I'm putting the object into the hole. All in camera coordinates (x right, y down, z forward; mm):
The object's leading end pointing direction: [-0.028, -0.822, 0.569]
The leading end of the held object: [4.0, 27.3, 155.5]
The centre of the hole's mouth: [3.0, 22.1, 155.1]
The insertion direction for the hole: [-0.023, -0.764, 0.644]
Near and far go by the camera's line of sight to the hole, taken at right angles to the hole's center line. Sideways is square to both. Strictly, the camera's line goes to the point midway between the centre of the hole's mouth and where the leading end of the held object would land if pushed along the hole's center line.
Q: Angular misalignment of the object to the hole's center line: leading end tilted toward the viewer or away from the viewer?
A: toward
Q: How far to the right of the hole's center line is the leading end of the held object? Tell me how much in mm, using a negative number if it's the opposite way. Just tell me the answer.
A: +0.8
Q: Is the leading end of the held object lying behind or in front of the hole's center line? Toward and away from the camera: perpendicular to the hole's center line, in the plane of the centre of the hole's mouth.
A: behind
